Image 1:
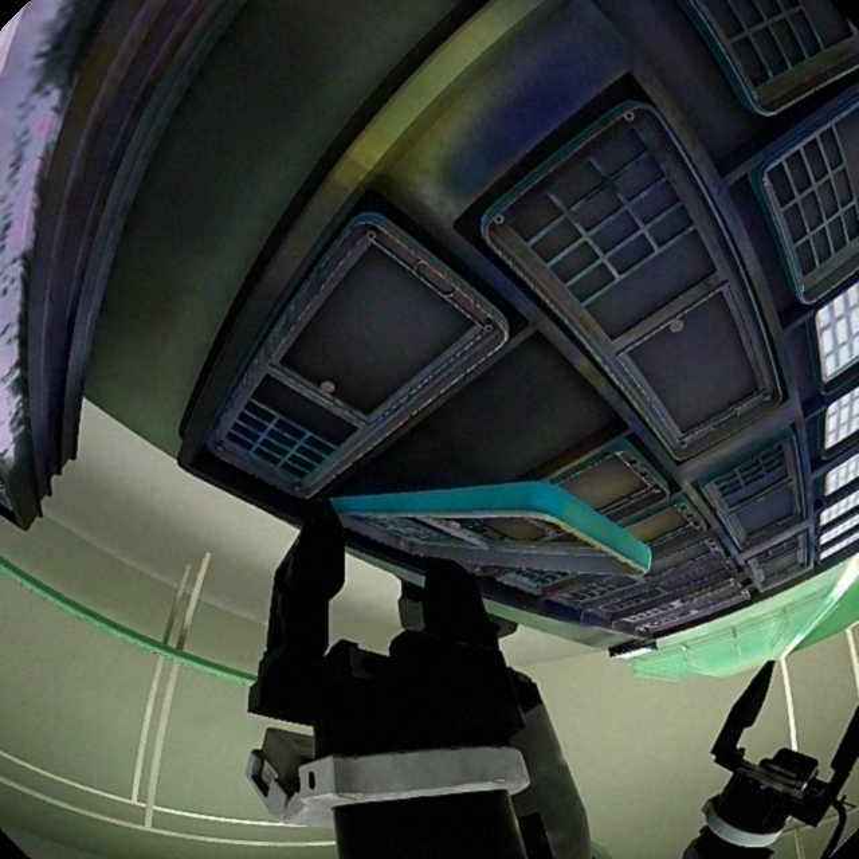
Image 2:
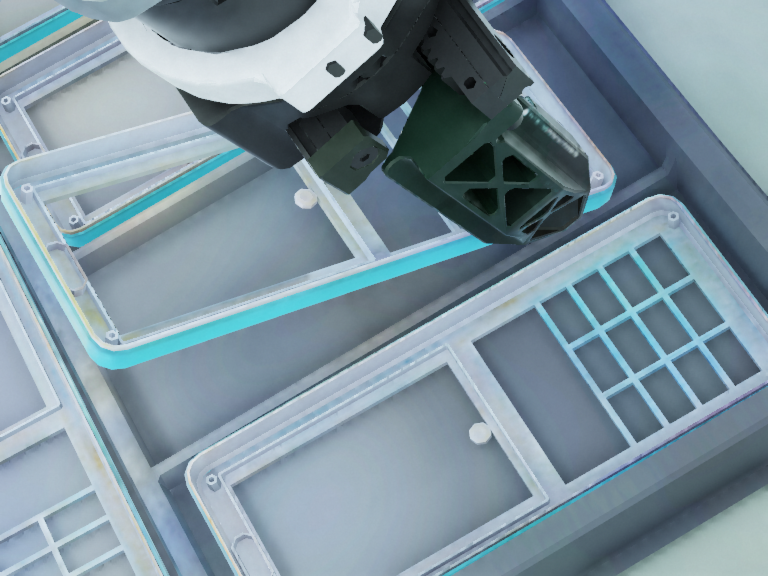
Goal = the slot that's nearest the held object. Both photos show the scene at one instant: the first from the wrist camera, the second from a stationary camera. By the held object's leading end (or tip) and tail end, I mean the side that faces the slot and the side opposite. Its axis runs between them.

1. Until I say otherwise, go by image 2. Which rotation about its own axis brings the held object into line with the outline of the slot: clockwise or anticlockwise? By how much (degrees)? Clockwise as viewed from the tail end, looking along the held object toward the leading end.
0°
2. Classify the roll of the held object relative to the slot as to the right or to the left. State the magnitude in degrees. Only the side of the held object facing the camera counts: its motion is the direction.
0°
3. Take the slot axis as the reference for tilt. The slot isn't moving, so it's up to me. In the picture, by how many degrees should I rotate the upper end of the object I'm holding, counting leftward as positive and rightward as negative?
22°
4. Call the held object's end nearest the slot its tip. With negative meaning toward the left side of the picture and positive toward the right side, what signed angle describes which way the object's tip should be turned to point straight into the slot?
+22°
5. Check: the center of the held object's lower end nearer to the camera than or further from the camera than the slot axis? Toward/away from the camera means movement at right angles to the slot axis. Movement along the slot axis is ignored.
Nearer
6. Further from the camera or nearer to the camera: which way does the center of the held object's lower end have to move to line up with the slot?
Further
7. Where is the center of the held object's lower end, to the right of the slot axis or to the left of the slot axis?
Left
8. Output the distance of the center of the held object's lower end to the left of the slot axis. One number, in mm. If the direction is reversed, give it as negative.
6.2
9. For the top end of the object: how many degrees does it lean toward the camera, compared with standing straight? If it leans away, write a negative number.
-5°
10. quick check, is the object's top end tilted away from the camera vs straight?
yes
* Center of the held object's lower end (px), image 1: (449, 522)
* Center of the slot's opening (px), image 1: (451, 476)
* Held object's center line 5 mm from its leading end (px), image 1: (445, 535)
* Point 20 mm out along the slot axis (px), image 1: (450, 518)
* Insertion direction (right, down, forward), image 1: [0.06, -0.74, 0.67]
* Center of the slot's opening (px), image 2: (351, 219)
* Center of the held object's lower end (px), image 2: (314, 197)
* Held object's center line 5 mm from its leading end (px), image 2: (318, 182)
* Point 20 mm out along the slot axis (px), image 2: (335, 174)
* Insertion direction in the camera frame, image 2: [0.16, 0.47, 0.87]
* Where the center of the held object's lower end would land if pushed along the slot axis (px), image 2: (337, 258)
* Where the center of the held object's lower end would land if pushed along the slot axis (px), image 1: (451, 460)
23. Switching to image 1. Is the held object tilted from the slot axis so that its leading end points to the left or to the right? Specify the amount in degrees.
14° right
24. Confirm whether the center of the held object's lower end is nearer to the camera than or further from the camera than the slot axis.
Nearer
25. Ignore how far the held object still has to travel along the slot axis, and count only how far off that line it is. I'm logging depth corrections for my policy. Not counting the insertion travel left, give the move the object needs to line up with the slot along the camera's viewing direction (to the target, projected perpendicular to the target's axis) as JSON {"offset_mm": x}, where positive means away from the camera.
{"offset_mm": 10.8}
